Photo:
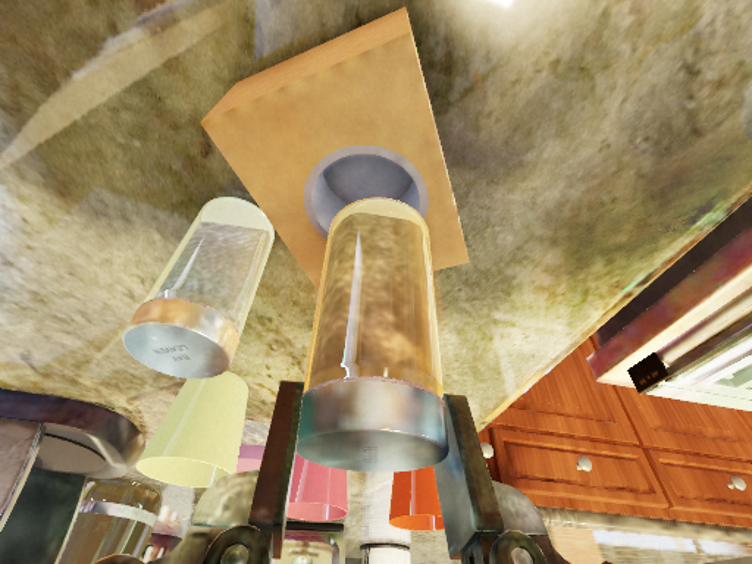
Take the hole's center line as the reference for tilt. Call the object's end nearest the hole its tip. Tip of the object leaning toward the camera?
Yes
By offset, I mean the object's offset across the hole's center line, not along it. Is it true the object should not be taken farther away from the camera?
Yes
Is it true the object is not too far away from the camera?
No
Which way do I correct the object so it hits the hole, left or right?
left
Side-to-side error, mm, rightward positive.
6 mm
